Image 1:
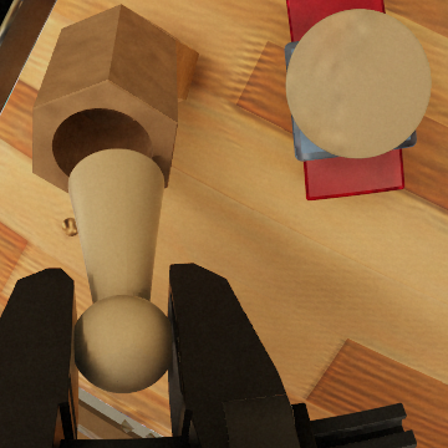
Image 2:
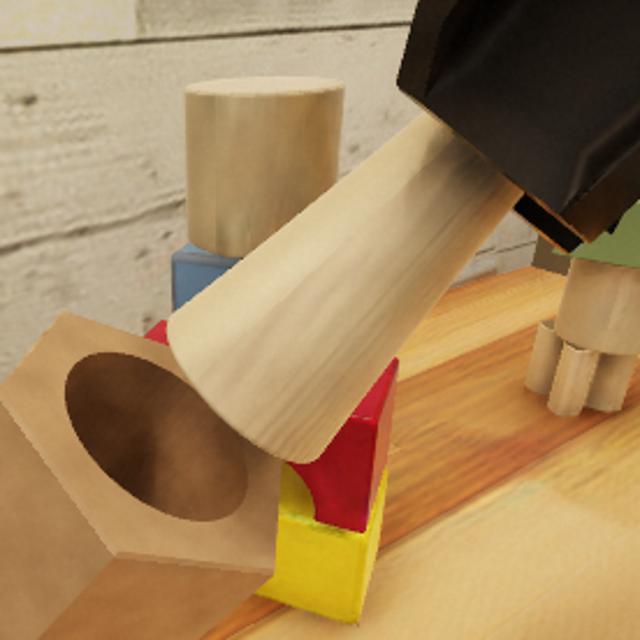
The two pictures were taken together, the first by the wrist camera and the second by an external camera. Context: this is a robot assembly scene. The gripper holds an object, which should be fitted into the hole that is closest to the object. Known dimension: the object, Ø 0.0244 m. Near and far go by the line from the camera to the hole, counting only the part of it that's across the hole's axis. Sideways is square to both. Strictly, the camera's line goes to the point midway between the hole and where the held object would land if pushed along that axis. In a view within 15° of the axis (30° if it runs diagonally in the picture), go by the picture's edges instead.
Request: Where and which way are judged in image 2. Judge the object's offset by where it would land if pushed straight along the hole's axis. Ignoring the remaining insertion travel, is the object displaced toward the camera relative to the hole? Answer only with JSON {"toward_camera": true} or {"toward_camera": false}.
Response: {"toward_camera": false}

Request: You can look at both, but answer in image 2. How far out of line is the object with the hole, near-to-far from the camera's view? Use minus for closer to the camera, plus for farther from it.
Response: +3.8 mm

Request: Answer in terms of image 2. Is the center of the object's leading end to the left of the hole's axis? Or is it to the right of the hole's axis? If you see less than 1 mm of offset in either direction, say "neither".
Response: right

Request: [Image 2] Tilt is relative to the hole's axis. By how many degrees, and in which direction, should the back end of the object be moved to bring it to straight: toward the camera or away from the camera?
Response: 6°, toward the camera

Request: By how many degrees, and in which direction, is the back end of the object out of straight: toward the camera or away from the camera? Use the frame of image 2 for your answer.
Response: 6°, away from the camera

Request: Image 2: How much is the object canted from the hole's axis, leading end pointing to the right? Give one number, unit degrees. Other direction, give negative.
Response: -3

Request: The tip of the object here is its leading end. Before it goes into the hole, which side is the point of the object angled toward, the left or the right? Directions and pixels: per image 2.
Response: It's angled toward the left.
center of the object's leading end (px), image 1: (116, 185)
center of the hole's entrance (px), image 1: (102, 150)
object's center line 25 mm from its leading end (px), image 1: (119, 256)
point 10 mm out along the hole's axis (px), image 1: (98, 173)
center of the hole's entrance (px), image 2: (161, 429)
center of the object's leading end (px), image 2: (243, 385)
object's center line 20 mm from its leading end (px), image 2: (364, 263)
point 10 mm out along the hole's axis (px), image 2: (206, 375)
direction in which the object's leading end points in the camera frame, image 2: [-0.61, 0.68, 0.41]
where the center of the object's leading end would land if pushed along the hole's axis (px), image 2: (195, 438)
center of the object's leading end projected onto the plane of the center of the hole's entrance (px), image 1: (119, 161)

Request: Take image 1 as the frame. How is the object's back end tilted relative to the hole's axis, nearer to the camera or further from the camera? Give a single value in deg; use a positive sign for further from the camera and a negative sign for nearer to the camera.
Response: 1

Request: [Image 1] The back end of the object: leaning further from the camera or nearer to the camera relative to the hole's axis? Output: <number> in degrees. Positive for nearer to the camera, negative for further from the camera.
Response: -1
